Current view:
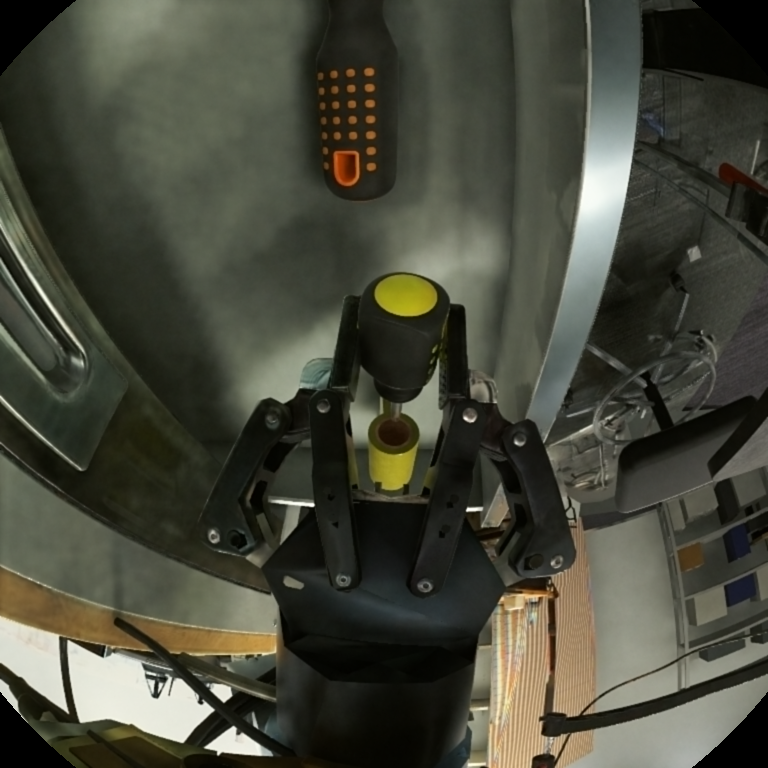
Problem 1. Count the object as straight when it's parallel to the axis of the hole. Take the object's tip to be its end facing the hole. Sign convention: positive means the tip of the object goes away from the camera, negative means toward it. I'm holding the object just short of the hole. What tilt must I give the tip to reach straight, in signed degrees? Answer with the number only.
-8
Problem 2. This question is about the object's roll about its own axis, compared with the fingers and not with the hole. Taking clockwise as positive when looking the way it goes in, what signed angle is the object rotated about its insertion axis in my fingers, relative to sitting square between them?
5°
